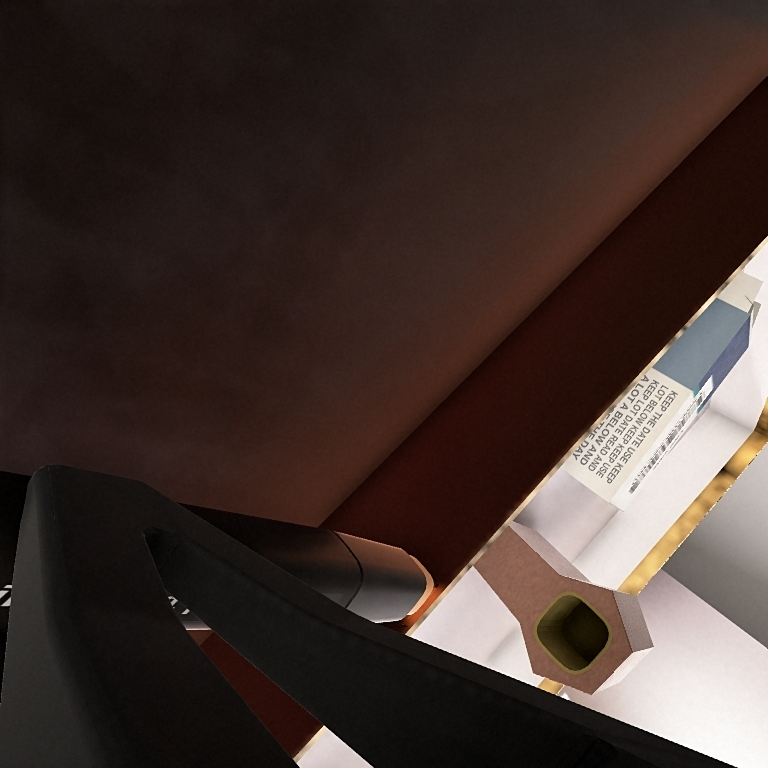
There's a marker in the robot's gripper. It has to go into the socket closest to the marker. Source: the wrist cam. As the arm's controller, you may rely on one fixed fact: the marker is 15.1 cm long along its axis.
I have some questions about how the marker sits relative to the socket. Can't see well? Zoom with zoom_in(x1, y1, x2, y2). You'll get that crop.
zoom_in(250, 308, 710, 768)
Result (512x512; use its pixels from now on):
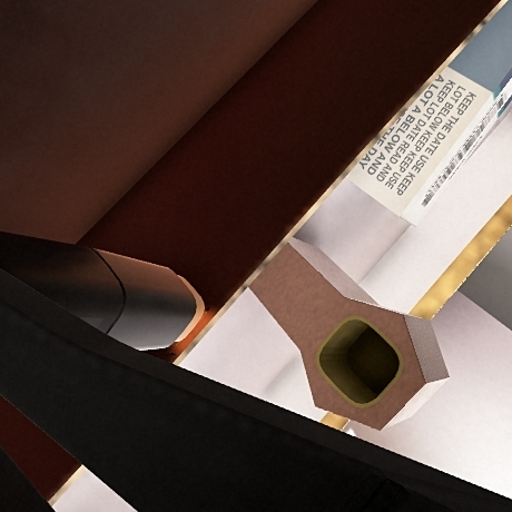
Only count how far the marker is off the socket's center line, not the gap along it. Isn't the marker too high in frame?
Yes
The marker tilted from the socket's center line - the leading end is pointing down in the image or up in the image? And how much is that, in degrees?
0 deg
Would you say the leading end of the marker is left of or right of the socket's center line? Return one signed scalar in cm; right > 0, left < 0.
-1.04
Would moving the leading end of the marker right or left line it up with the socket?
right
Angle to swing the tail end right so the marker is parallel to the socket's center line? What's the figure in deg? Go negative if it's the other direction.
+5
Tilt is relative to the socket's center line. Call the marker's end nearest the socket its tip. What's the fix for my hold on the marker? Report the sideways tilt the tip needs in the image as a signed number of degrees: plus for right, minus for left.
-5°
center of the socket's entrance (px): x=358, y=360
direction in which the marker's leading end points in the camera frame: [0.55, 0.29, 0.79]
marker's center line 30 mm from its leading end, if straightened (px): x=95, y=299
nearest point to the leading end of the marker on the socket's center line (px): x=231, y=368
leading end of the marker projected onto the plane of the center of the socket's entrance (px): x=320, y=323
